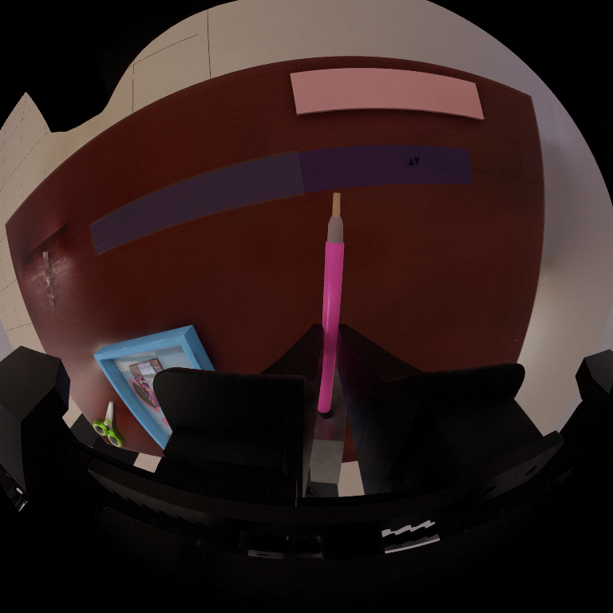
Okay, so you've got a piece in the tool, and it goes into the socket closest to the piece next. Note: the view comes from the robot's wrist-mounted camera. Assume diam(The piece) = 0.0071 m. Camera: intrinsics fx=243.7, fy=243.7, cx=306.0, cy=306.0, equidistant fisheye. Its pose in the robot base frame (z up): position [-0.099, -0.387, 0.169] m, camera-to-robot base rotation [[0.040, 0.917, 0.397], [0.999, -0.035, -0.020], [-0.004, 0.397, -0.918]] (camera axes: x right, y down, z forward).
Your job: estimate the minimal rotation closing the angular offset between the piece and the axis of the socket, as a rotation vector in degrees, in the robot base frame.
[0, -1, 3]

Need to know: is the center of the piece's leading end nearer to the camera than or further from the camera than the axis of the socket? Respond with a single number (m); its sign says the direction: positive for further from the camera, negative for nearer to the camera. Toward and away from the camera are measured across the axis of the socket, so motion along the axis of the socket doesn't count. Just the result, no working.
0.002

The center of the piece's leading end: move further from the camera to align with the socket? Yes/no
No

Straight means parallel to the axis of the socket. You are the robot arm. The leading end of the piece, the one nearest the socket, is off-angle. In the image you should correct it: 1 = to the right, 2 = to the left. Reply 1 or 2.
1

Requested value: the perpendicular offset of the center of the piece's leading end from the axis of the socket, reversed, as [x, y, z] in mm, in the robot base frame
[0.0, 1.7, 2.1]

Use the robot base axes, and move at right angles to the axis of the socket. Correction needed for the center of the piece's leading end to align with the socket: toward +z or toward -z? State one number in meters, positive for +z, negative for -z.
0.002

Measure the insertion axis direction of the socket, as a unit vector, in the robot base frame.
[1.00, 0.00, 0.00]

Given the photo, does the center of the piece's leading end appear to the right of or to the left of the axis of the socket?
Left

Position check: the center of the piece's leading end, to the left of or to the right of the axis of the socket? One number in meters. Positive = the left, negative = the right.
0.002

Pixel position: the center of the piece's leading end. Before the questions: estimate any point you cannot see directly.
(323,408)

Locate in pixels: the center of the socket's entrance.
(327,413)

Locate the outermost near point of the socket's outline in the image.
(327,418)

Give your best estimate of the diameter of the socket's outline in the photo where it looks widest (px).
15

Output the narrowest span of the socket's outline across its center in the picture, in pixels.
11

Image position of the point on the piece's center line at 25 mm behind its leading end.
(326,374)

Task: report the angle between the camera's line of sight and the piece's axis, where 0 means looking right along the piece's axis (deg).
42

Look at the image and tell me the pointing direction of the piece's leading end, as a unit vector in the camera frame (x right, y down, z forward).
[-0.02, 0.91, 0.41]

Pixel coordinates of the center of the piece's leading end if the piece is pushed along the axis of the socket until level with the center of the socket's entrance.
(323,410)

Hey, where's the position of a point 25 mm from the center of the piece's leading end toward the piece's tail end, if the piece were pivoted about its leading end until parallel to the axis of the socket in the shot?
(323,374)
